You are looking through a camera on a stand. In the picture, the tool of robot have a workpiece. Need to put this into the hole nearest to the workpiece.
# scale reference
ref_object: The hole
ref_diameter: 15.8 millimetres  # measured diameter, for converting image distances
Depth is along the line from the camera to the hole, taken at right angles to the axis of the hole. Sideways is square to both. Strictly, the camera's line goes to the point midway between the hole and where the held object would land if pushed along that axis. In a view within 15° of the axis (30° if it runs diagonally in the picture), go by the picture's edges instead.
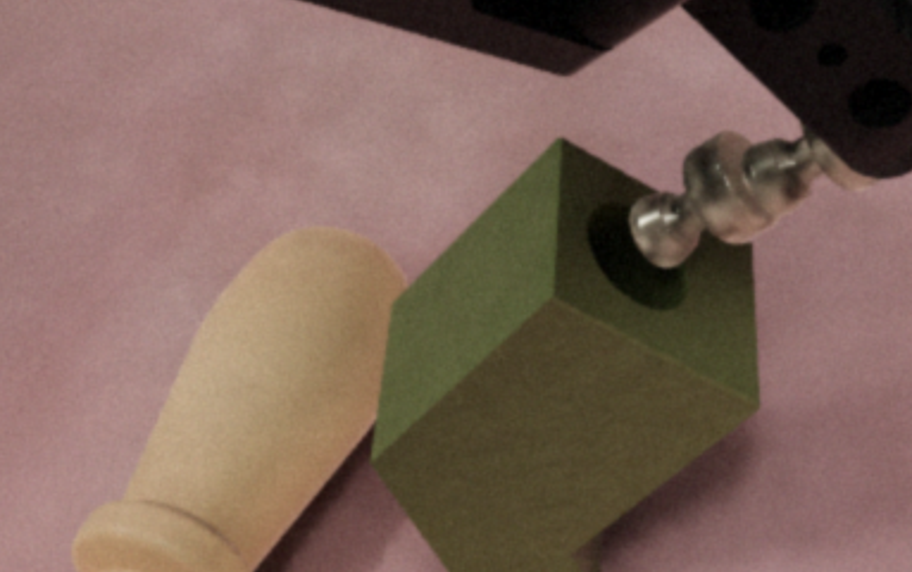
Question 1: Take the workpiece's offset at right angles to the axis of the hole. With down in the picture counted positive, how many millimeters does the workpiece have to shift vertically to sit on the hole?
1 mm
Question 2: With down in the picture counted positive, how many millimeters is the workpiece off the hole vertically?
-1 mm
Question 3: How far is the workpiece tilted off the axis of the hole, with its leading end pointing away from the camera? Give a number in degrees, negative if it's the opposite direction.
-6.1
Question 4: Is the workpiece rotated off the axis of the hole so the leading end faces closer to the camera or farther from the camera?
closer
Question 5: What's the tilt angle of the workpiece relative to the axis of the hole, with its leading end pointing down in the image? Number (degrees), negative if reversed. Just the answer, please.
-10.1
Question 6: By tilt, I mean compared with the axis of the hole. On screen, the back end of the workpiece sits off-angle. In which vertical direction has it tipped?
Down
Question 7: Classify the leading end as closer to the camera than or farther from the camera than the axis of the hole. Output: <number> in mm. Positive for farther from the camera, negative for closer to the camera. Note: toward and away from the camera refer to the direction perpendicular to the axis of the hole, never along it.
+2
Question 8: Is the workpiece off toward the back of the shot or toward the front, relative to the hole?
Toward the back
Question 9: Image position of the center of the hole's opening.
(638, 255)
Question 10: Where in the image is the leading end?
(647, 238)
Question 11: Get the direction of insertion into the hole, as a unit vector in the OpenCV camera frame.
[-0.59, 0.56, 0.58]
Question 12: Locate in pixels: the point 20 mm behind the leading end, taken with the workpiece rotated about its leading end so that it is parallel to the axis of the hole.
(752, 144)
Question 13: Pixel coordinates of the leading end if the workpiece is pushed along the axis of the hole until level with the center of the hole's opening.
(639, 245)
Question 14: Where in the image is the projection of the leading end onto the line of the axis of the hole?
(646, 248)
